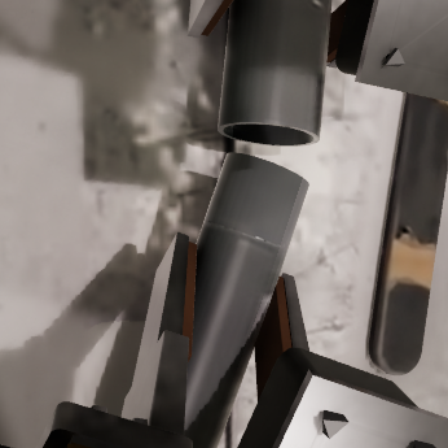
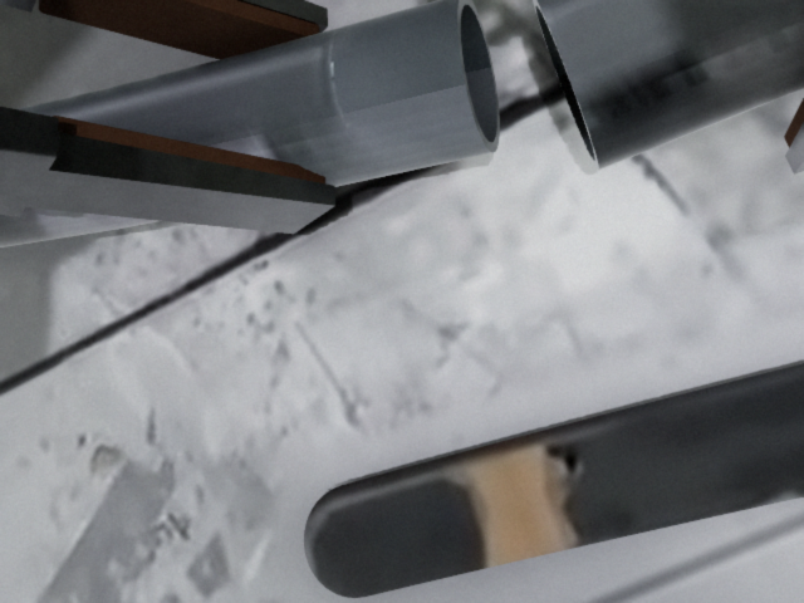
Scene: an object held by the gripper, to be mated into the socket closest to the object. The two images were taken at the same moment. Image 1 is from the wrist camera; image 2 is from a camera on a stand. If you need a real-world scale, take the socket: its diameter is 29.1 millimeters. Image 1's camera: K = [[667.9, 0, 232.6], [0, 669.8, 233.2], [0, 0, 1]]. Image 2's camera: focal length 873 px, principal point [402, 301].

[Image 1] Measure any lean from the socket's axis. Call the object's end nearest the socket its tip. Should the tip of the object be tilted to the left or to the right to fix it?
The tip should be tilted to the left.

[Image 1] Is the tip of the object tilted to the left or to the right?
The tip is tilted to the right.

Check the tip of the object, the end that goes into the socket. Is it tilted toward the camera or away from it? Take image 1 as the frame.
Away from it

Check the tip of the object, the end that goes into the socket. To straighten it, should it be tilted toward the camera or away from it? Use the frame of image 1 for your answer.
Toward the camera

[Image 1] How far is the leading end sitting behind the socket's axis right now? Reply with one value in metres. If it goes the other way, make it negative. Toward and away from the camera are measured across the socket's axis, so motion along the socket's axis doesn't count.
-0.011

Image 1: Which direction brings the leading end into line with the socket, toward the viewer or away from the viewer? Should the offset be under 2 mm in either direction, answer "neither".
Away

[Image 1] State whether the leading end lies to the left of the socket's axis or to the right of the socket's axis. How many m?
0.001 m right
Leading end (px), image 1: [267, 170]
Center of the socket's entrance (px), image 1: [268, 133]
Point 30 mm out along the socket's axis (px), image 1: [258, 226]
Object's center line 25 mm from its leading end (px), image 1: [239, 247]
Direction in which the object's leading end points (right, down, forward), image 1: [0.35, -0.93, 0.09]
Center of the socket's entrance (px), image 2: [567, 83]
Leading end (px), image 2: [480, 74]
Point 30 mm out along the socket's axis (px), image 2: [414, 149]
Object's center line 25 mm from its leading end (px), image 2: [345, 104]
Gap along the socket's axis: 0.013 m
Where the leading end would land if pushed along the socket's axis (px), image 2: [554, 41]
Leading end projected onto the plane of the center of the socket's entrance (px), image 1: [272, 126]

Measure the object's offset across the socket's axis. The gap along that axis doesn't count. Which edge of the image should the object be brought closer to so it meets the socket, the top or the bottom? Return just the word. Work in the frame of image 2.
bottom

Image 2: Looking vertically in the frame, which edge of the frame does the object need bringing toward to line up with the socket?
The bottom edge

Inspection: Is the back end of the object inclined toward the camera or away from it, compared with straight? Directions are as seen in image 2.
The back end is inclined 9° away from the camera.
